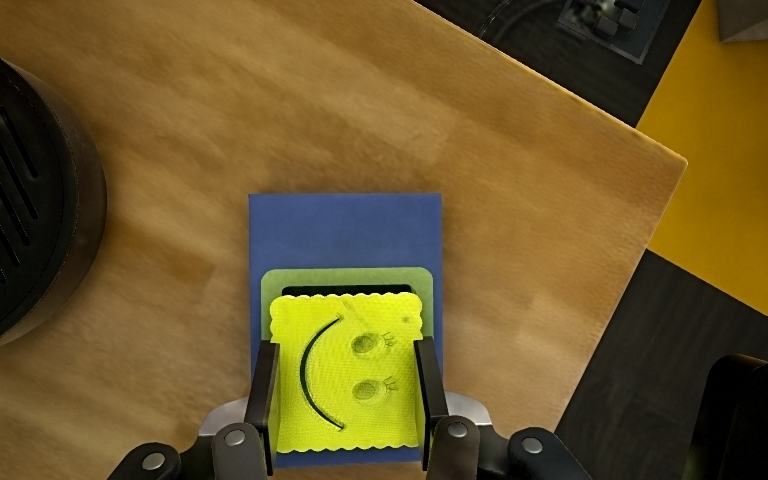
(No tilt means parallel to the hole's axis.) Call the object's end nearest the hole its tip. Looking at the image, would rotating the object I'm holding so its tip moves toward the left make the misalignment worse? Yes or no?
No

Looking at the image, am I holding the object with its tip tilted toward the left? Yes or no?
No

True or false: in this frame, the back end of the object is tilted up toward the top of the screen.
True

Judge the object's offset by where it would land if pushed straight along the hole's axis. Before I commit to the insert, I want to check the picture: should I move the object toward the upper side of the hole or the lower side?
Move it toward the upper side in the picture.

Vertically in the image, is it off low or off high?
Low
